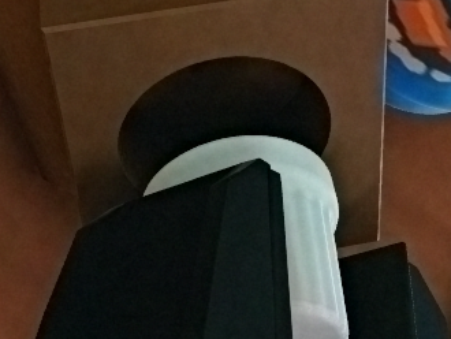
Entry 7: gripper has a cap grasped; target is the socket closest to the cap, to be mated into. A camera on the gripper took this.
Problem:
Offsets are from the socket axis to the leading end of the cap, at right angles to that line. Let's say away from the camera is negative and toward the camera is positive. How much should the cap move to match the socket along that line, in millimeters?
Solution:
+6.2 mm

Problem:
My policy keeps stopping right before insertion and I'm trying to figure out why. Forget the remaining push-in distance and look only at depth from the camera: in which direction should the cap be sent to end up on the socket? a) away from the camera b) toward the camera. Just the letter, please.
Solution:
b

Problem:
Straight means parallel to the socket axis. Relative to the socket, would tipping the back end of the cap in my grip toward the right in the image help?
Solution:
Yes

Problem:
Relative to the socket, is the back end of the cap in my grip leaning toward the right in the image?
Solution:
No

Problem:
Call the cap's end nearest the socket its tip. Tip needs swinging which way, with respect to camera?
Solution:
Away from the camera.

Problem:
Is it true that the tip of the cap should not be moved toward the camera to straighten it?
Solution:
Yes
